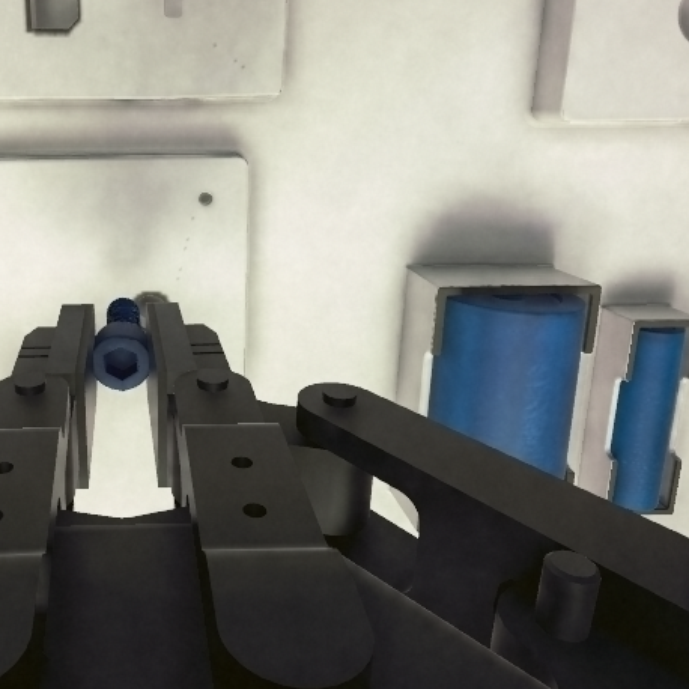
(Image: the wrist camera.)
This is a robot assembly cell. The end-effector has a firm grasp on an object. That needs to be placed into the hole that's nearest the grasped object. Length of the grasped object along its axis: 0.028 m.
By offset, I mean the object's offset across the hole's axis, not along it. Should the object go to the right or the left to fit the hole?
It should go to the right.

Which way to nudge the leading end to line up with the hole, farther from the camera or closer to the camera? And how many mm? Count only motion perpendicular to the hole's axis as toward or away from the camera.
Farther, 4 mm

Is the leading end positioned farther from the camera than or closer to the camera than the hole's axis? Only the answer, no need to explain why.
Closer

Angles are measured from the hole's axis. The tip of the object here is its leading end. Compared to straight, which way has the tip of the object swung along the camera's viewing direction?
Toward the camera

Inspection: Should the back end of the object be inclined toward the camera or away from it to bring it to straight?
The back end should be inclined 5° toward the camera.

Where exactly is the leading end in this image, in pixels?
(123, 312)

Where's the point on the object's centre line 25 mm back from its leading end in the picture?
(121, 356)

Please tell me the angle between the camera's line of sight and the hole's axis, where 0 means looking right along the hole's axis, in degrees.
17°

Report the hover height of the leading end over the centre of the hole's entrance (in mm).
11 mm

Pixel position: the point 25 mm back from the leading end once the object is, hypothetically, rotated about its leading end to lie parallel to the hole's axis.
(121, 347)

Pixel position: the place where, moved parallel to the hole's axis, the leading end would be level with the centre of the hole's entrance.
(123, 299)

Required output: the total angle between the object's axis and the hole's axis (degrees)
5°
